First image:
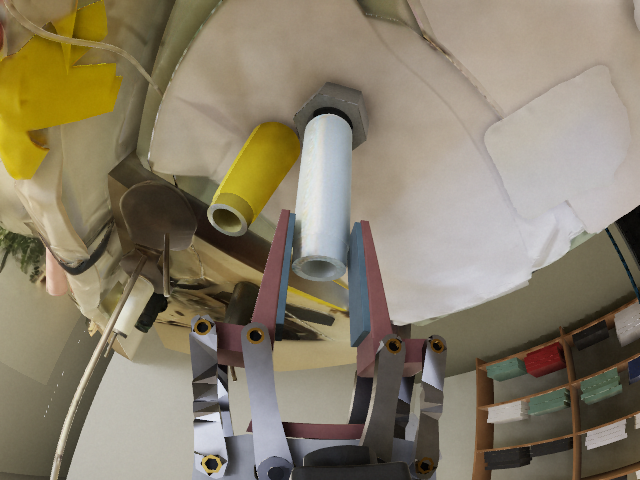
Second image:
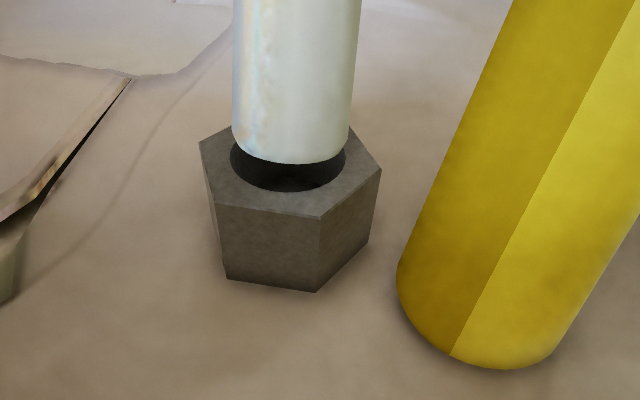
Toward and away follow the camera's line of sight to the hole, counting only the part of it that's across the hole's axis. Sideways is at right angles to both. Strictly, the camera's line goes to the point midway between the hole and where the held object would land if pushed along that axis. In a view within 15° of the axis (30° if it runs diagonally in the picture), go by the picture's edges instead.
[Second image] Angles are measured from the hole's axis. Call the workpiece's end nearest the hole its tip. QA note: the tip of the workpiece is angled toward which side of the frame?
Left

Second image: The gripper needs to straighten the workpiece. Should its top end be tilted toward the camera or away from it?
toward
